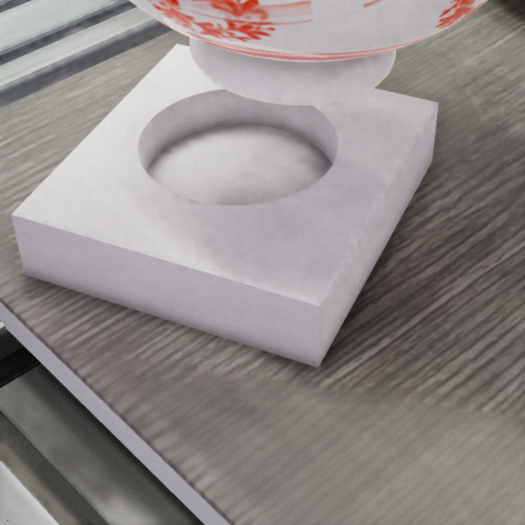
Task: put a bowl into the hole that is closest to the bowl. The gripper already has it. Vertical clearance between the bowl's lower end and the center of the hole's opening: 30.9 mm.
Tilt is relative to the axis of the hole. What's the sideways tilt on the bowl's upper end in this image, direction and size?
Right, 3°
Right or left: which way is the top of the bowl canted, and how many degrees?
Right, 3 degrees
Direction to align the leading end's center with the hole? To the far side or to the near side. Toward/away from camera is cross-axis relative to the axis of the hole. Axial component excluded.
Far side
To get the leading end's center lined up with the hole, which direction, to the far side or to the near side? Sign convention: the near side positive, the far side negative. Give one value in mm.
-8.1
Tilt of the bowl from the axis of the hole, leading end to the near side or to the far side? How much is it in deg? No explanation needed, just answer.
Near side, 3°
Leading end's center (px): (291, 56)
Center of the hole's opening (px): (238, 142)
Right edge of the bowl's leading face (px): (392, 59)
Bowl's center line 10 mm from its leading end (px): (294, 18)
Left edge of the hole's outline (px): (138, 144)
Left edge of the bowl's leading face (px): (191, 53)
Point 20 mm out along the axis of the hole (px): (235, 78)
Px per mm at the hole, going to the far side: 2.2
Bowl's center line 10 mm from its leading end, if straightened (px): (292, 19)
